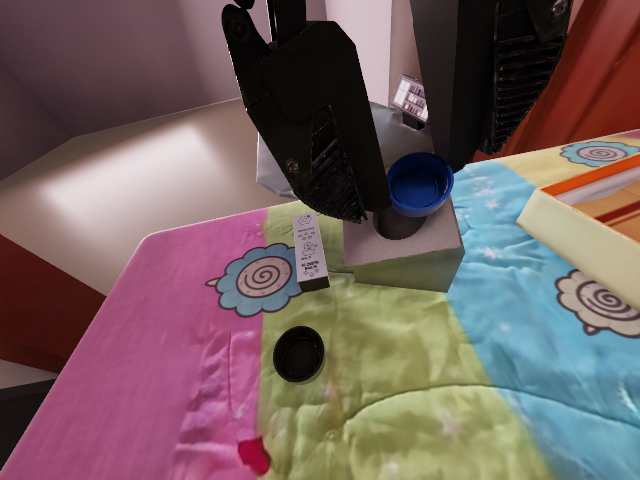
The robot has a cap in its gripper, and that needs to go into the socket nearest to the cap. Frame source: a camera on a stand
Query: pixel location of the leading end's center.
(415, 192)
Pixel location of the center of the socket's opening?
(398, 213)
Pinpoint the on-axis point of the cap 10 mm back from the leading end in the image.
(417, 184)
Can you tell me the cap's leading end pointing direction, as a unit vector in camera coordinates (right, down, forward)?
[0.28, 0.23, 0.93]
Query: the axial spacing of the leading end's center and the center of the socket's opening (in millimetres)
9.0
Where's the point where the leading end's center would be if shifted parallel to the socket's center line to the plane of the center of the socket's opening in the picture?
(419, 198)
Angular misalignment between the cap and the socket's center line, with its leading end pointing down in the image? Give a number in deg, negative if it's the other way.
-6.8
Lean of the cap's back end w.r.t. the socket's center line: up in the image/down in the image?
down
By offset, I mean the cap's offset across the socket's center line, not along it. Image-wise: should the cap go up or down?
Down
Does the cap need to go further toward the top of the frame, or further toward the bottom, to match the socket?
Further toward the bottom
